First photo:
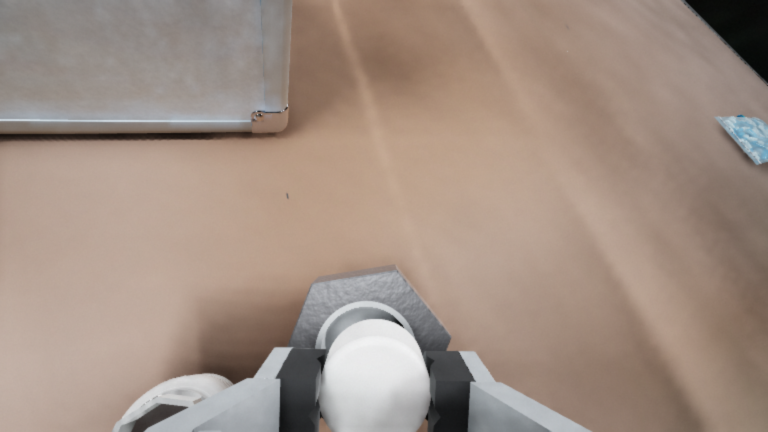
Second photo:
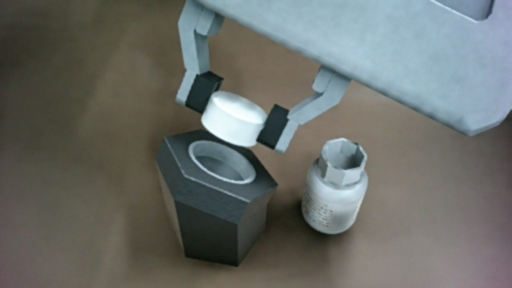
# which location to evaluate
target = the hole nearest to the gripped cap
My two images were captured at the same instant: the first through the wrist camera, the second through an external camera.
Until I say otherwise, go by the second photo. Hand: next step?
Move the gripped cap 3.7 mm right and 3.9 mm farther from the camera. Then push it straight in.
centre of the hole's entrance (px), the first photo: [366, 352]
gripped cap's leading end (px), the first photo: [374, 366]
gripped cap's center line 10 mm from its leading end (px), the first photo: [374, 386]
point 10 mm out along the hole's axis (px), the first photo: [364, 365]
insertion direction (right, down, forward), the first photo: [-0.02, 0.01, 1.00]
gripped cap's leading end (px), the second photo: [229, 130]
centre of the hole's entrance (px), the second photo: [222, 160]
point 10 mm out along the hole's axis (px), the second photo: [230, 145]
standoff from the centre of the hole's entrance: 18.5 mm
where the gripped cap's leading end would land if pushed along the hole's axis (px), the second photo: [214, 160]
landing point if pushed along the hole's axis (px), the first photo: [375, 341]
